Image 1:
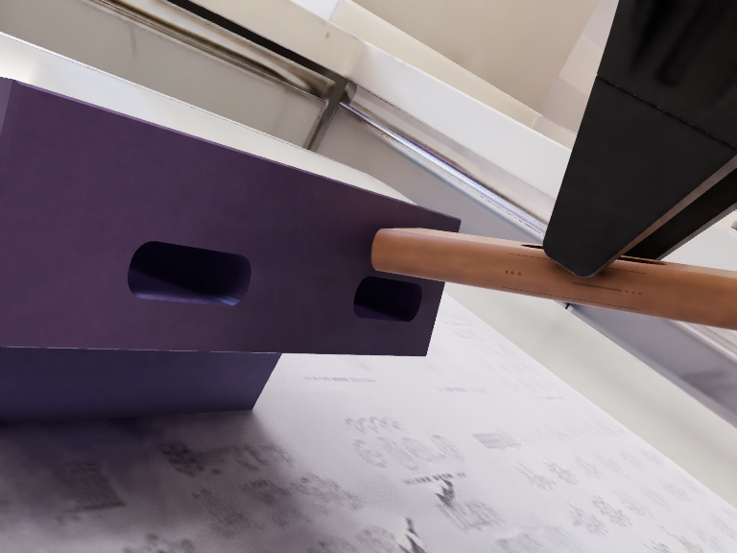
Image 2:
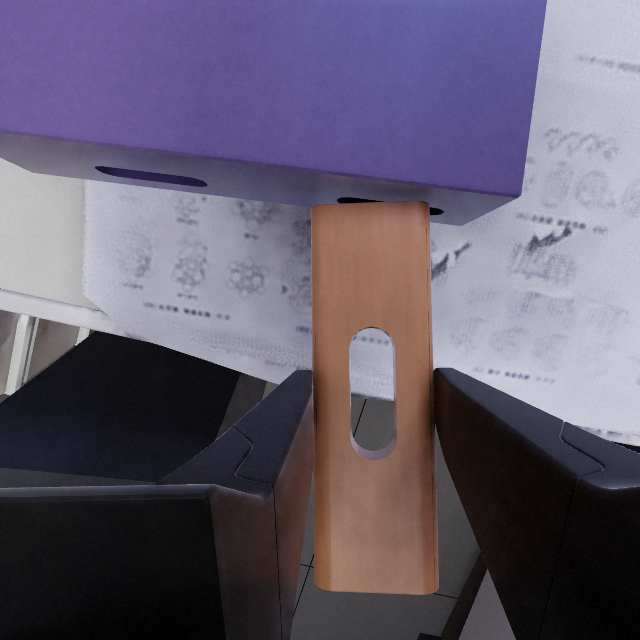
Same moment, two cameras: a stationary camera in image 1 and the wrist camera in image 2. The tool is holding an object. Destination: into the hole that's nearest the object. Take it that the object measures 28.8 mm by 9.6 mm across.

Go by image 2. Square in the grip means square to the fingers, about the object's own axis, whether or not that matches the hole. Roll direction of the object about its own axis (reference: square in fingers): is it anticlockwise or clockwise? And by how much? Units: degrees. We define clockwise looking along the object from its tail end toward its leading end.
anticlockwise, 6°
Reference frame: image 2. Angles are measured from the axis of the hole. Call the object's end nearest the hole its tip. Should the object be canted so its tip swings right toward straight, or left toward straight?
Right
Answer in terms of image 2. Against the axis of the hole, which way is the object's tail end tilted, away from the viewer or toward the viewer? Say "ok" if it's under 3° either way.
toward
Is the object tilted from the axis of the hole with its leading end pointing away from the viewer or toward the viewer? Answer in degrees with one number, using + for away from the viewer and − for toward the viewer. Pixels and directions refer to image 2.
5
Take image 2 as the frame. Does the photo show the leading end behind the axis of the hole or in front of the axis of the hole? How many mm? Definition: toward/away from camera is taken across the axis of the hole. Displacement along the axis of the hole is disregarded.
in front, 14 mm
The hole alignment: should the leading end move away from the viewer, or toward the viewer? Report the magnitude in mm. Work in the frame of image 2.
away, 14 mm
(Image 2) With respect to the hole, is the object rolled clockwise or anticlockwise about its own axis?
anticlockwise
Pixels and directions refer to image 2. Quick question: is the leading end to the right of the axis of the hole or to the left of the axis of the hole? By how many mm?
left, 5 mm
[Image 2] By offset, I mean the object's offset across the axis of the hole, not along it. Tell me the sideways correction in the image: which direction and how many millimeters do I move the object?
Right, 5 mm
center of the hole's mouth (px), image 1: [389, 300]
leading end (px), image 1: [400, 248]
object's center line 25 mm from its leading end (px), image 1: [500, 263]
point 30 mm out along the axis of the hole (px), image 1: [495, 333]
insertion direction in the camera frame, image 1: [-0.78, -0.24, 0.57]
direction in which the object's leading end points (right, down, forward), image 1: [-0.87, -0.15, 0.47]
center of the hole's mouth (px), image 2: [390, 206]
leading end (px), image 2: [369, 208]
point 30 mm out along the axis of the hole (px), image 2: [376, 315]
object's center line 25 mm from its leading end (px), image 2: [371, 309]
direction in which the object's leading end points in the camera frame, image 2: [-0.01, -1.00, 0.06]
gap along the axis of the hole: 4 mm
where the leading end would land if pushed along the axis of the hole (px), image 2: [371, 192]
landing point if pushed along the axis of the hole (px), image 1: [387, 244]
